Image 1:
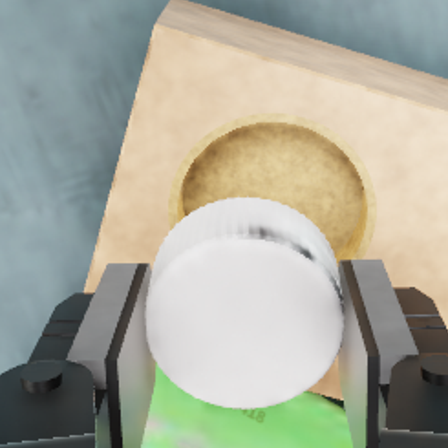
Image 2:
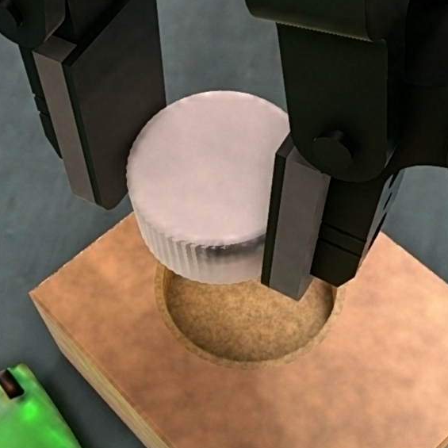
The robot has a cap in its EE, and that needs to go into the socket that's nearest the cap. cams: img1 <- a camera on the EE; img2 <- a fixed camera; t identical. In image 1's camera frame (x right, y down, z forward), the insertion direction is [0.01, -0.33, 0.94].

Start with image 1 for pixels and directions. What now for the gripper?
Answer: Tilt the cap's tail end 3° toward the camera, pivoting on its leading end. Move the cap 4.5 mm right. Then slide it straight in.
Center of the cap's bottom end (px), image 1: (245, 278)
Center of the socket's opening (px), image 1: (272, 213)
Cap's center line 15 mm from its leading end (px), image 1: (245, 324)
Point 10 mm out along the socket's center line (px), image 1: (272, 233)
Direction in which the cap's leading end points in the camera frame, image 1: [-0.01, -0.39, 0.92]
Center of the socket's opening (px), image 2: (249, 280)
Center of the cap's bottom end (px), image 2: (222, 209)
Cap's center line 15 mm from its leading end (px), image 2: (218, 166)
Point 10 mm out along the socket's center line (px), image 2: (248, 257)
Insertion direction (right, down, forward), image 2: [0.08, 0.49, 0.87]
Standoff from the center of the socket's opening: 26.7 mm
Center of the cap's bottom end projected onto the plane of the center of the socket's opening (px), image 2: (227, 277)
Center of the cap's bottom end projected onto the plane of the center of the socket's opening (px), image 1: (249, 220)
